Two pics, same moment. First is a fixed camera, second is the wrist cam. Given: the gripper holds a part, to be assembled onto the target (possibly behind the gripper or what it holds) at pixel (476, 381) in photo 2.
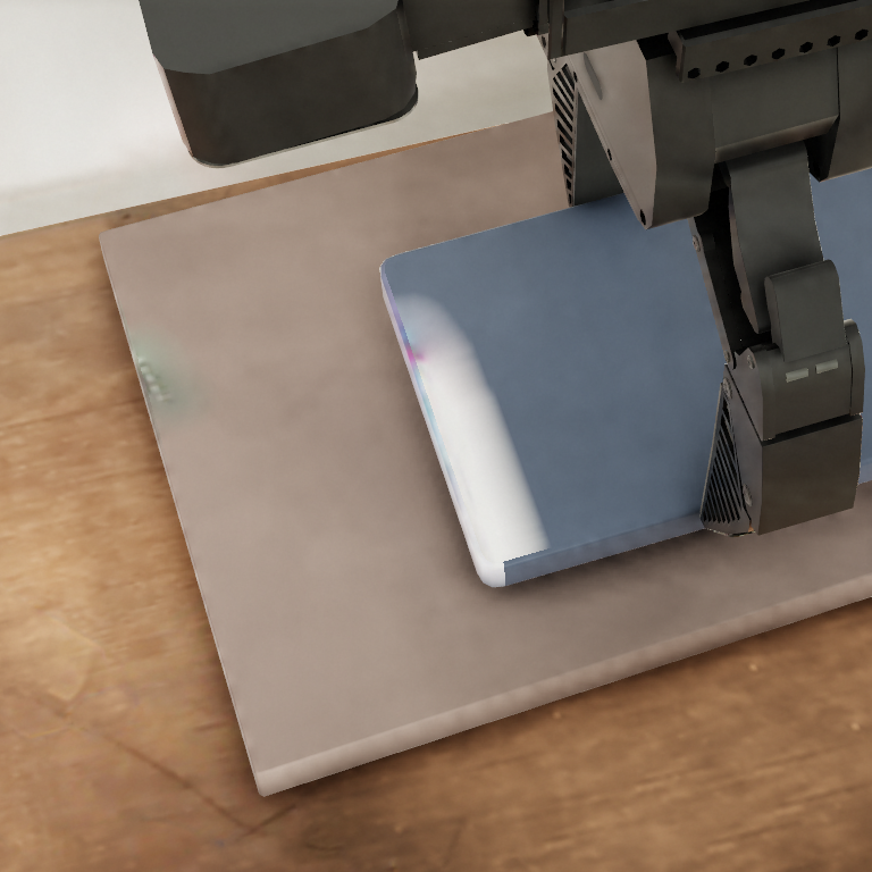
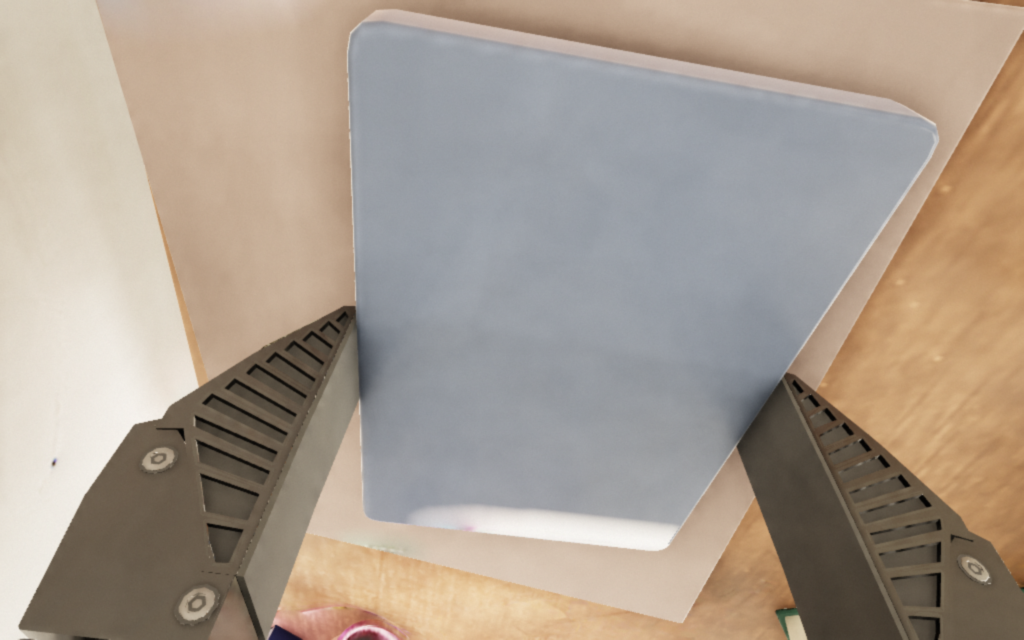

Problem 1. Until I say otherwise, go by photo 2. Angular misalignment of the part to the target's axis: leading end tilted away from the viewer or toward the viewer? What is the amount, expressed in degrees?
3° toward
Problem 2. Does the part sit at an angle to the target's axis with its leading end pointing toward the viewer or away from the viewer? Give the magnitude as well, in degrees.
3° toward
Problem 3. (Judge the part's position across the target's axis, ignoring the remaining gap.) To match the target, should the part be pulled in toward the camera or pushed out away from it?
Pushed out
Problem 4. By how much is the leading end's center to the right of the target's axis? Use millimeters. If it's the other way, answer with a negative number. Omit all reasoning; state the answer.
22.6
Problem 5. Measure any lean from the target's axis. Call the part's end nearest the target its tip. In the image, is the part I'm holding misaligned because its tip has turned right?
No
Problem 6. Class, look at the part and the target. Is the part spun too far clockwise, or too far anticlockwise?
clockwise
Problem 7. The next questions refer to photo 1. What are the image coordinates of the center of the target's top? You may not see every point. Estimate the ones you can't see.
[550, 362]
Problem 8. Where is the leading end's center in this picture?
[684, 360]
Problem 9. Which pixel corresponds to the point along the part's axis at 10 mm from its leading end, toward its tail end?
[686, 341]
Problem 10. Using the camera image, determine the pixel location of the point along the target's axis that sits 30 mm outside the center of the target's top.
[551, 292]
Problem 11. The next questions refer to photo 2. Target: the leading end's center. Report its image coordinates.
[562, 351]
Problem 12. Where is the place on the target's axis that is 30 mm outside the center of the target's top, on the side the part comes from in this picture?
[453, 449]
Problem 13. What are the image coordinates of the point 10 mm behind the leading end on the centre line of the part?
[564, 378]
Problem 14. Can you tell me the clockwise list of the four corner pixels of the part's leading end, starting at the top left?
[363, 1], [915, 102], [658, 519], [371, 487]
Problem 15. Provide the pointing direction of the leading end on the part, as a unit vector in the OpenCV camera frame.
[0.03, -0.63, 0.78]
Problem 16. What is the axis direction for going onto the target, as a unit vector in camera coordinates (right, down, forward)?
[0.17, -0.55, 0.82]
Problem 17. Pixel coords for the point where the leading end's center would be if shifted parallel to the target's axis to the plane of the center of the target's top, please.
[567, 320]
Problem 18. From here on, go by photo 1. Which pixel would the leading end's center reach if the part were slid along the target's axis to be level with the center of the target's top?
[680, 395]
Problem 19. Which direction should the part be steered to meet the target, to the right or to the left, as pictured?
It should be steered to the left.
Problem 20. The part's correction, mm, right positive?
-38.1 mm
